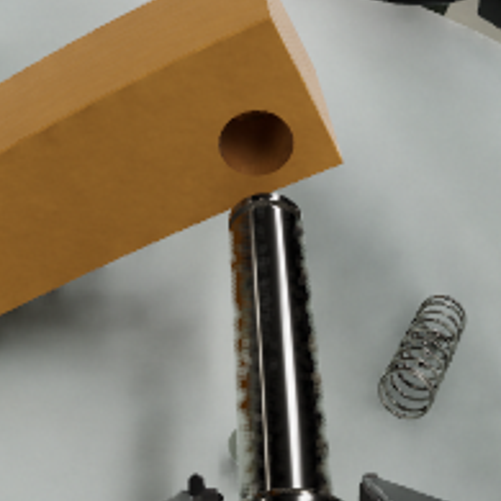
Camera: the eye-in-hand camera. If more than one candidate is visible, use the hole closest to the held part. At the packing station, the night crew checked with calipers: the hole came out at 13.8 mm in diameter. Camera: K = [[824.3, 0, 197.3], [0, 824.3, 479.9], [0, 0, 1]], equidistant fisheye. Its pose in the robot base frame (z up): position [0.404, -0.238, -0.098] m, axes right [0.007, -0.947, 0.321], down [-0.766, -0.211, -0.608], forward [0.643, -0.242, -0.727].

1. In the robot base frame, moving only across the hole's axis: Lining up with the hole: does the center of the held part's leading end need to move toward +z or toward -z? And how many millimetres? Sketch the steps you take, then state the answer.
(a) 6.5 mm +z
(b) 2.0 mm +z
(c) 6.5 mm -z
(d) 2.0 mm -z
Move to the right ≈ -0.1 mm, along [0.00, -0.89, 0.45]
Move further from the camera ≈ -2.3 mm, along [0.00, -0.45, -0.89]
z: -0.1 × 0.45 + -2.3 × -0.89 = 2.0 mm
Answer: b

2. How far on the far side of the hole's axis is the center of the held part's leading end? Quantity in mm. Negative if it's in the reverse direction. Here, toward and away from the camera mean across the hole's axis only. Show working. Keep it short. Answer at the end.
Leading end at x=265, y=218, hole at x=256, y=144
Gap along the axis ≈ 22.9 mm
Pushed straight in, it lands at x=257, y=154
Its miss has a component of 10.8 px further from the camera
Scale that way ≈ 4.71 px/mm
Offset = 10.8 / 4.71 = 2.3 mm
Answer: +2.3

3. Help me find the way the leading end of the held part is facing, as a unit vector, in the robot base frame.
[0.98, 0.07, 0.17]

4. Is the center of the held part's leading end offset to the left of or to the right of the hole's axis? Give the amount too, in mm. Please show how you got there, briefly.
Leading end at x=265, y=218, hole at x=256, y=144
Gap along the axis ≈ 22.9 mm
Pushed straight in, it lands at x=257, y=154
Its miss has a component of 0.3 px to the right
Scale that way ≈ 5.42 px/mm
Offset = 0.3 / 5.42 = 0.1 mm
Answer: right, 0.1 mm

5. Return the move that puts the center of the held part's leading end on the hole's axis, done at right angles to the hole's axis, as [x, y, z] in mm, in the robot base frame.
[0.0, 1.1, 2.0]

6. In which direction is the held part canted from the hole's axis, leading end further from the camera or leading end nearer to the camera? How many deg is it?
nearer, 10 degrees

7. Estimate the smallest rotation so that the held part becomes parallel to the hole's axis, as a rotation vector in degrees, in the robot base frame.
[0, 10, -4]

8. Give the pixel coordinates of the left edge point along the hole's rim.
x=218, y=148

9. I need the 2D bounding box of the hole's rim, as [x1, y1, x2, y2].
[218, 110, 293, 175]

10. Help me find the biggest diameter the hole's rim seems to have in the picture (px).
75 px

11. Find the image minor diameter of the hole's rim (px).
65 px

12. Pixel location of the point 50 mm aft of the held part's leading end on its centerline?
x=285, y=486

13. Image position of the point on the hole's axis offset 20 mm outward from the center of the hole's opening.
x=262, y=197

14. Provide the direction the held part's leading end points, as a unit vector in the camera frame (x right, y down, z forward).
[-0.01, -0.87, 0.49]
